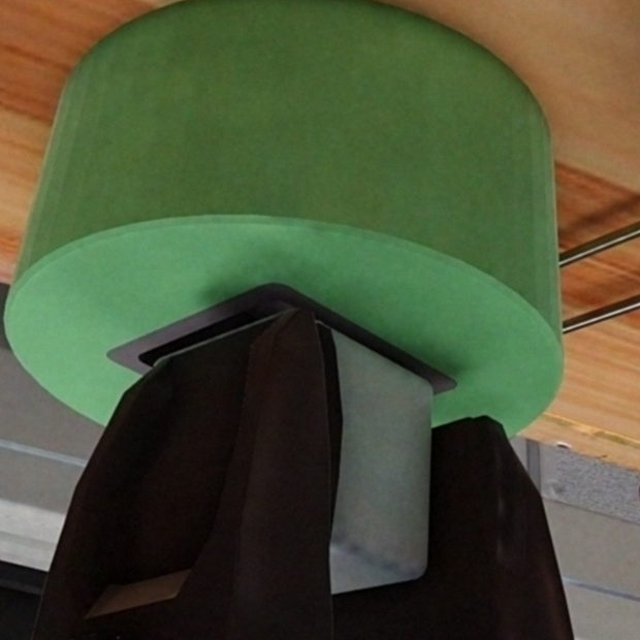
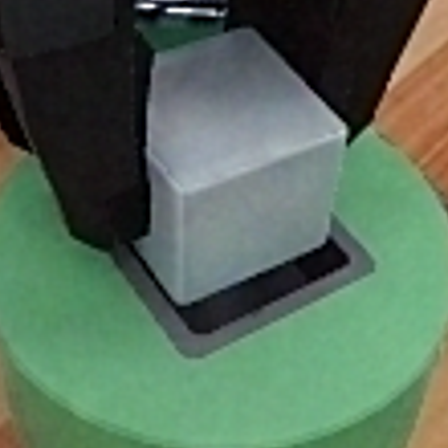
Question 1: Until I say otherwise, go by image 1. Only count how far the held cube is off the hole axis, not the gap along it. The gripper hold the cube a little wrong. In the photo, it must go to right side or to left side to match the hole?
Left side

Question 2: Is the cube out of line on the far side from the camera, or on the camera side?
On the camera side, 3 mm.
